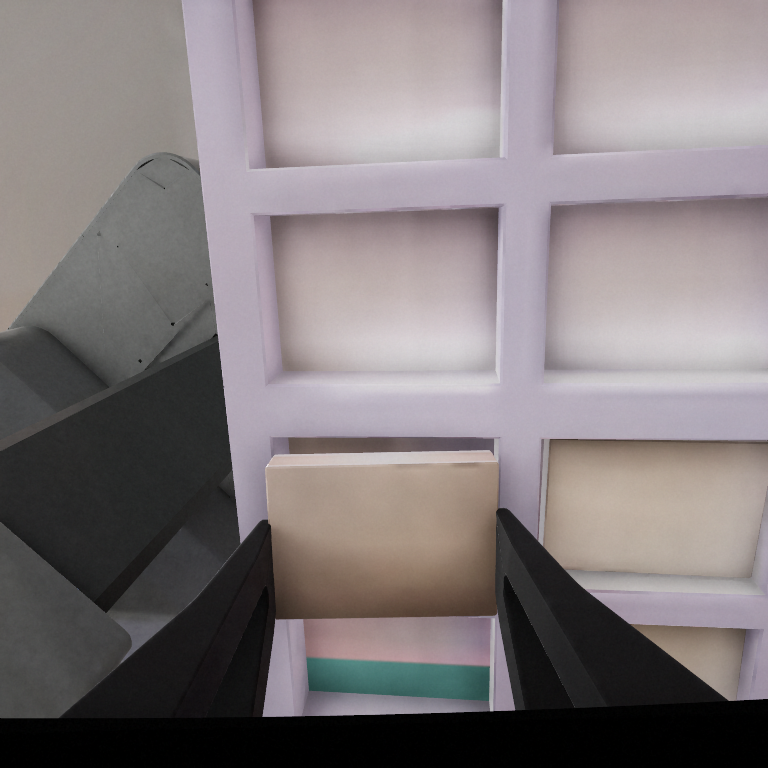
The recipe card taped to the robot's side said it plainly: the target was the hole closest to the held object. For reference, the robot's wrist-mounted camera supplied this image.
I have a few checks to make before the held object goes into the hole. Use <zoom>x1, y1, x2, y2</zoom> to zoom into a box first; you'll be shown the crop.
<zoom>130, 310, 570, 750</zoom>
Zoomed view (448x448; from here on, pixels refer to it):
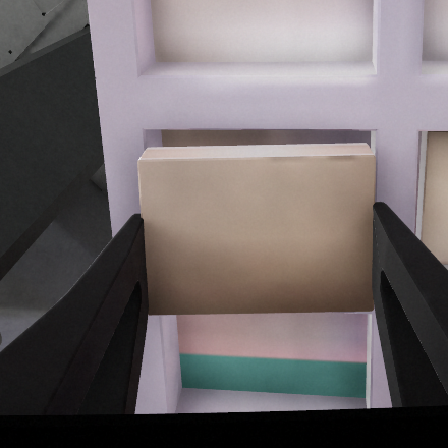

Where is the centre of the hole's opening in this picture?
[260, 207]

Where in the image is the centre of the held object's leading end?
[258, 219]

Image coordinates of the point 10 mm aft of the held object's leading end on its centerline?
[258, 237]

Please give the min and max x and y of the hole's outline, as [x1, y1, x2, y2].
[143, 129, 376, 282]

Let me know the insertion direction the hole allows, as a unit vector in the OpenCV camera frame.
[0.11, -0.27, 0.96]

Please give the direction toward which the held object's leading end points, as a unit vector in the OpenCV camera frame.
[0.01, -0.17, 0.99]

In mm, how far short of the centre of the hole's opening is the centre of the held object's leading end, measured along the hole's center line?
5.5 mm

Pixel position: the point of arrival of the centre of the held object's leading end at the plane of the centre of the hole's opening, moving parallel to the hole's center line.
[260, 208]

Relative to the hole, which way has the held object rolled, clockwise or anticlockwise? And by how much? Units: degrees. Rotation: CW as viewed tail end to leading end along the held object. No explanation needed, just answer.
0°

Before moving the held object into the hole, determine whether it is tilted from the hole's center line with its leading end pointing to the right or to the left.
left

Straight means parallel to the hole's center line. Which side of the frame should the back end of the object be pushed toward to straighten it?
Left

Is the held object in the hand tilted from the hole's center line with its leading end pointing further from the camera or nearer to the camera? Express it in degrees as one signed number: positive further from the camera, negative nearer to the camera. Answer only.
7

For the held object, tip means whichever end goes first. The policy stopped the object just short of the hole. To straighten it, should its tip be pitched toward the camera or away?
Its tip should be pitched toward the camera.

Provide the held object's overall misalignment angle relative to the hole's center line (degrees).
8

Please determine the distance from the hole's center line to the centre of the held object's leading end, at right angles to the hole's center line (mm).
0.4
